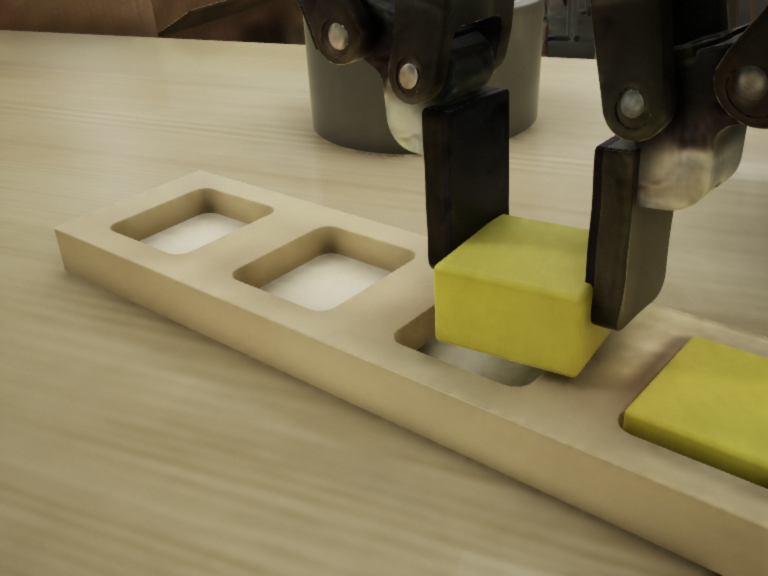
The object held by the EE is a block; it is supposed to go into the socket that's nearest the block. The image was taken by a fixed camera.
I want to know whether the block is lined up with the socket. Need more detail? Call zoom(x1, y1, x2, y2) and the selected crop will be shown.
zoom(280, 126, 730, 576)
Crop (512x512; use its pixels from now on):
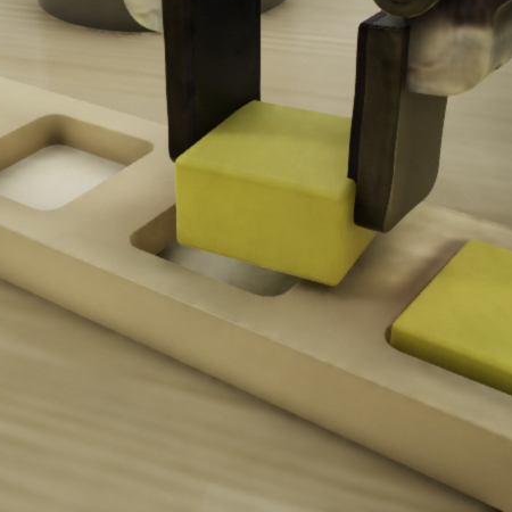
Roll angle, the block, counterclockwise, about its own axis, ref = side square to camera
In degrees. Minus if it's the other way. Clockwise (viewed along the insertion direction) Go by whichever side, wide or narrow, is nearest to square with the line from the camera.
-23
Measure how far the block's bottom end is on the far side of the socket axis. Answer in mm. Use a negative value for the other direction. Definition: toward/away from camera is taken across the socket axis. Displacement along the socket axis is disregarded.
-3
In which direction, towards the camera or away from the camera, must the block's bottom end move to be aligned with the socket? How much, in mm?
Away, 3 mm
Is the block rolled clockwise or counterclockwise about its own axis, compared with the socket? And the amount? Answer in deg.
Counterclockwise, 7°
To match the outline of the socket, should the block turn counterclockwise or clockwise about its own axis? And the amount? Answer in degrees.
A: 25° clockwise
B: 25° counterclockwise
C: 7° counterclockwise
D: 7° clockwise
D
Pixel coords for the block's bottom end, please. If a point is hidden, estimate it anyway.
[287, 227]
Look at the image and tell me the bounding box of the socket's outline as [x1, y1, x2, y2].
[120, 165, 376, 302]
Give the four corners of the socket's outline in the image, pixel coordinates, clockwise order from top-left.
[120, 241], [229, 165], [376, 210], [275, 302]
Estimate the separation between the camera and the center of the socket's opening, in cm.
18.5 cm
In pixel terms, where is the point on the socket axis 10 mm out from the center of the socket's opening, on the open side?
[250, 179]
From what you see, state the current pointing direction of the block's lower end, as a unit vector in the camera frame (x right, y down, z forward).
[0.05, 0.89, 0.46]
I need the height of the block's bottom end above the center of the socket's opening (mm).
1 mm
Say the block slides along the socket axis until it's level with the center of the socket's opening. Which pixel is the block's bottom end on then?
[287, 234]
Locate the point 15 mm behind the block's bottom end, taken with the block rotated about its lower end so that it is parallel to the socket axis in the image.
[290, 155]
